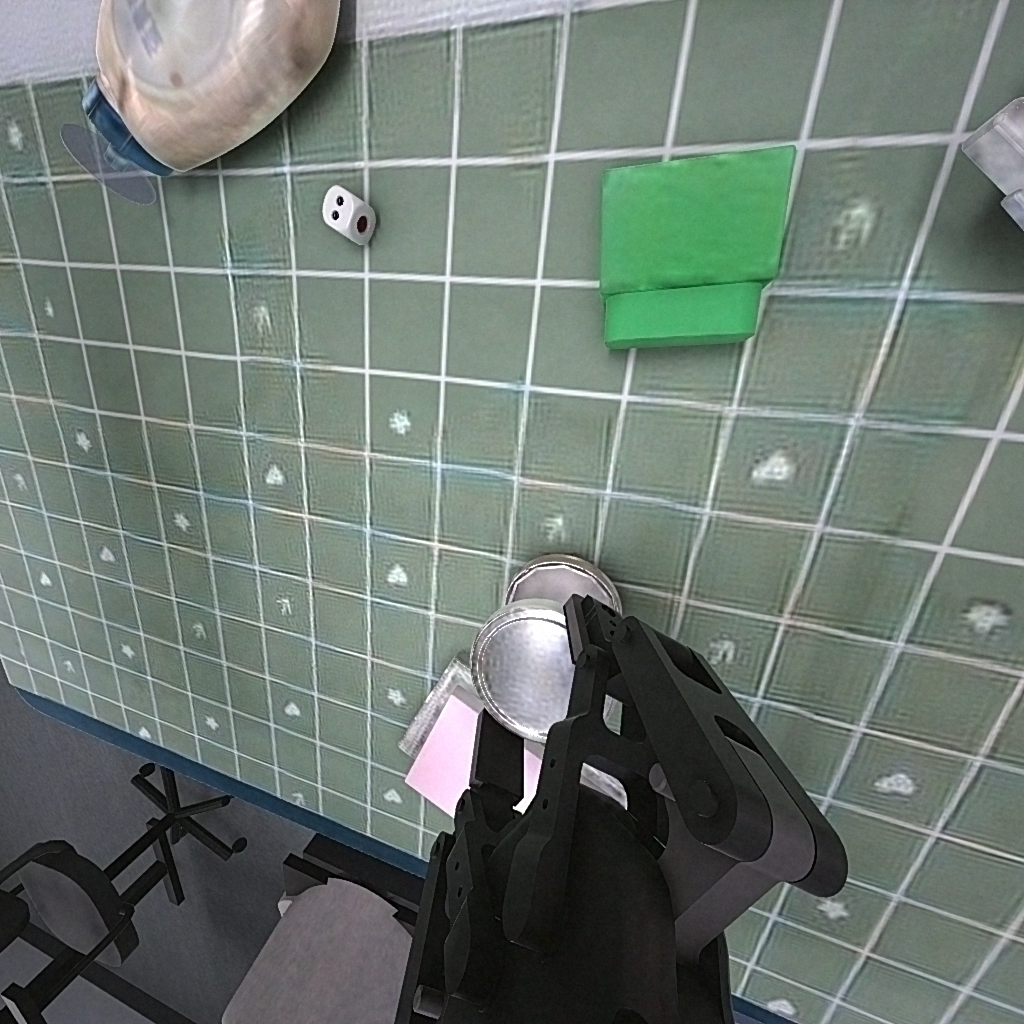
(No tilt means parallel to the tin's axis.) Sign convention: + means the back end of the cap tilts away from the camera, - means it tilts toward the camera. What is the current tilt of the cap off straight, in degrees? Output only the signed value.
-4.3
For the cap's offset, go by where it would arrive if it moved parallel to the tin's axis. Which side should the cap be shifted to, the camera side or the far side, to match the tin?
The camera side, 4 mm.
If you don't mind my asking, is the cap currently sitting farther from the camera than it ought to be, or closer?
farther
